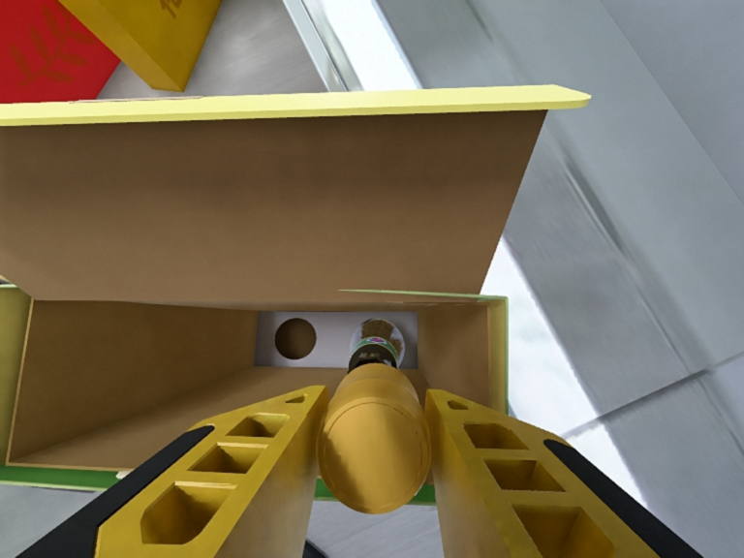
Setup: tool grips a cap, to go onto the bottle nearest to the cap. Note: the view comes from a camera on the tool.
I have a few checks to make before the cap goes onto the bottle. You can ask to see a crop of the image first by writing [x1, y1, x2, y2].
[310, 330, 460, 480]
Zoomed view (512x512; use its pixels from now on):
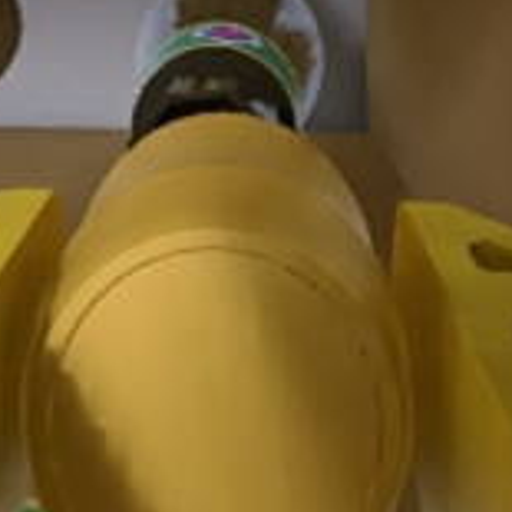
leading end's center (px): [224, 260]
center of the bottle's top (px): [205, 169]
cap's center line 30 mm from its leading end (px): [215, 398]
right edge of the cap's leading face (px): [370, 262]
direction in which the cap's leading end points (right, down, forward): [0.04, 0.11, 0.99]
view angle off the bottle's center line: 14°

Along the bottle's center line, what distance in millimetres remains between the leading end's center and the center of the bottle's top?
Hard to tell when looking along the axis: probably 35 to 52 mm. A side view would settle it.
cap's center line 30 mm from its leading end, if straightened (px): [212, 390]
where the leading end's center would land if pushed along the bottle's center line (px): [234, 159]
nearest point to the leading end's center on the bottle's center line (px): [183, 275]

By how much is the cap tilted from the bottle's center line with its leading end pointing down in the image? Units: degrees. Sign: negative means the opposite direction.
-1
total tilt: 1°
